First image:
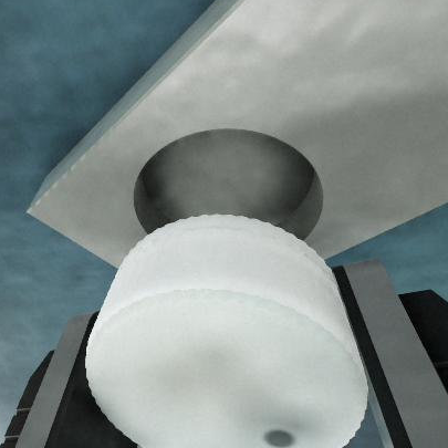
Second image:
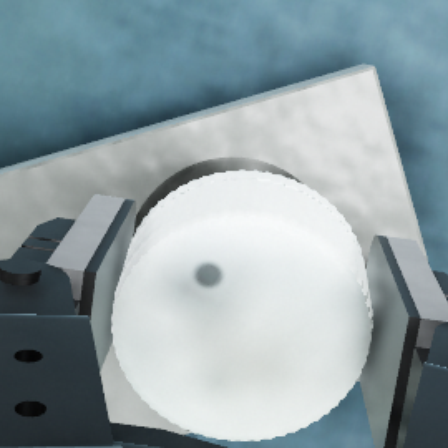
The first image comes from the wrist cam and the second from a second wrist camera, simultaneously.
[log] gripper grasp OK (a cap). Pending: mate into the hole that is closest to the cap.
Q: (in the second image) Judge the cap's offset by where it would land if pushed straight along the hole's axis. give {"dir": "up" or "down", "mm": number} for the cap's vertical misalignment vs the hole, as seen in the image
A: {"dir": "up", "mm": 3}

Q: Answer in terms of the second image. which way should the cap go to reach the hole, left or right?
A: left

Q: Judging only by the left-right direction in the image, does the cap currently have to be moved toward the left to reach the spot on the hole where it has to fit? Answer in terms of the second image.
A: Yes

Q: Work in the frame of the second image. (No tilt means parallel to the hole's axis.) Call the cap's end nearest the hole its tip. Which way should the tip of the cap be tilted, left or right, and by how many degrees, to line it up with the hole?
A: Left, 4 degrees

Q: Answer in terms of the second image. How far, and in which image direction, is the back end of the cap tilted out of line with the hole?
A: 4° to the left

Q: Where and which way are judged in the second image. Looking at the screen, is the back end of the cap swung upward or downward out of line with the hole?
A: downward

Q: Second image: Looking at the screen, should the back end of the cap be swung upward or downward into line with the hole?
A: upward
